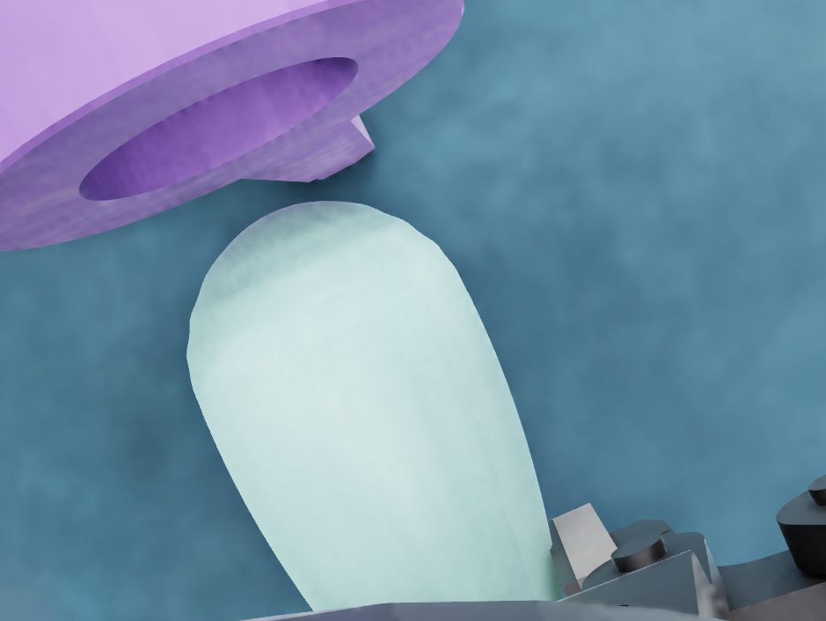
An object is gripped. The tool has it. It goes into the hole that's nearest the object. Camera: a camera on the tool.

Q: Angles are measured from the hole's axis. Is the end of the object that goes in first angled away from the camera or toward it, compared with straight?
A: toward
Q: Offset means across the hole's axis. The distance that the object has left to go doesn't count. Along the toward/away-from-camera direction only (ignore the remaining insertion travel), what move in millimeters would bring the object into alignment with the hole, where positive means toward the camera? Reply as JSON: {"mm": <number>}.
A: {"mm": 4.3}
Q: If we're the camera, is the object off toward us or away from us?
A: away from us
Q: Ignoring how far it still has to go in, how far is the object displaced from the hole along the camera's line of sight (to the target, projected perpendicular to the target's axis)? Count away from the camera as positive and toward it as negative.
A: +4.3 mm
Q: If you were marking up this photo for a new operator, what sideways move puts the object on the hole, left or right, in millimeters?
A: Left, 1.1 mm
